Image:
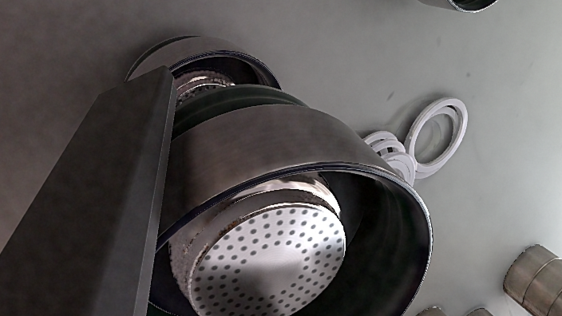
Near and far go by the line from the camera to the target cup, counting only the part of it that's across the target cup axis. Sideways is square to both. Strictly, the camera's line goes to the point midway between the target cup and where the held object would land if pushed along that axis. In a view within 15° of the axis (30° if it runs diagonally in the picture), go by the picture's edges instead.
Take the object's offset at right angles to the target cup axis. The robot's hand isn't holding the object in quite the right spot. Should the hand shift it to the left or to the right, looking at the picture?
It should shift it to the right.
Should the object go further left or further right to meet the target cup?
right
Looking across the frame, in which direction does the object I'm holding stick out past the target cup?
To the left.
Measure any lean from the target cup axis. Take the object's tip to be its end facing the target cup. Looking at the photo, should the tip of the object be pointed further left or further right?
It should be pointed further left.
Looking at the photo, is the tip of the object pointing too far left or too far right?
It's pointing too far right.
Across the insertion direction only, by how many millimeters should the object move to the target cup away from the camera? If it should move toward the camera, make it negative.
+7 mm
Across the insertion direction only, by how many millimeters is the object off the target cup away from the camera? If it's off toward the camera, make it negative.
-7 mm
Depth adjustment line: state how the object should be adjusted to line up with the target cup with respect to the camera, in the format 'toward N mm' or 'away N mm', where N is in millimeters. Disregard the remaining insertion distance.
away 7 mm
